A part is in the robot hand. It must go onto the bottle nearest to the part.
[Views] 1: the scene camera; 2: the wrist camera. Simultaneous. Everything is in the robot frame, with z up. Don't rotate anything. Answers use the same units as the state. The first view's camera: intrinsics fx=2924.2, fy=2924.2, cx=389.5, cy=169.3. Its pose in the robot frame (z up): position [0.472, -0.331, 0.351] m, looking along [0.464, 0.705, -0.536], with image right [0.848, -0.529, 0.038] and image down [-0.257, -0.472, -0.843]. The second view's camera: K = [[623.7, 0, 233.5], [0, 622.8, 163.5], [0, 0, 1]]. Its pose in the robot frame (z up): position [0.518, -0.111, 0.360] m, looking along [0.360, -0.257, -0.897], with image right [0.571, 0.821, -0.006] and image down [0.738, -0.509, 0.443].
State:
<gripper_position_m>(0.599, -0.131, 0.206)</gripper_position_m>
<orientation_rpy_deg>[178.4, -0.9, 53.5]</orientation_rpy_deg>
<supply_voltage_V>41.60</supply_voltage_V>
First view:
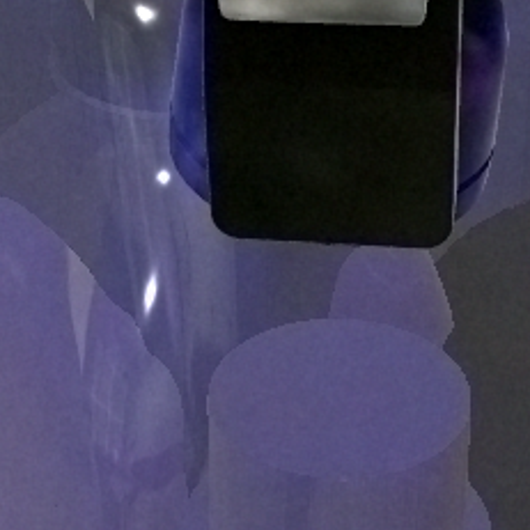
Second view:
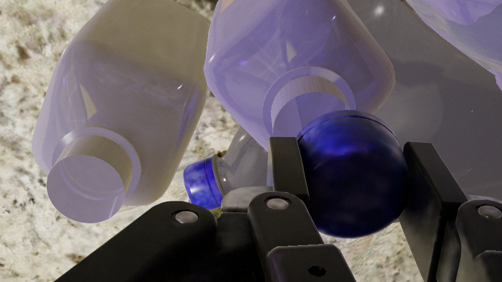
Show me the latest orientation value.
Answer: [178.4, -0.9, 53.5]

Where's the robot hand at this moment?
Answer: (0.599, -0.131, 0.206)

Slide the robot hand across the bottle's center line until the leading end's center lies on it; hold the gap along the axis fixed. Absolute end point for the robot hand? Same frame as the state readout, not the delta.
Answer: (0.598, -0.137, 0.206)

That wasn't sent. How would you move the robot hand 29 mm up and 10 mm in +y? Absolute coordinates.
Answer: (0.599, -0.121, 0.235)
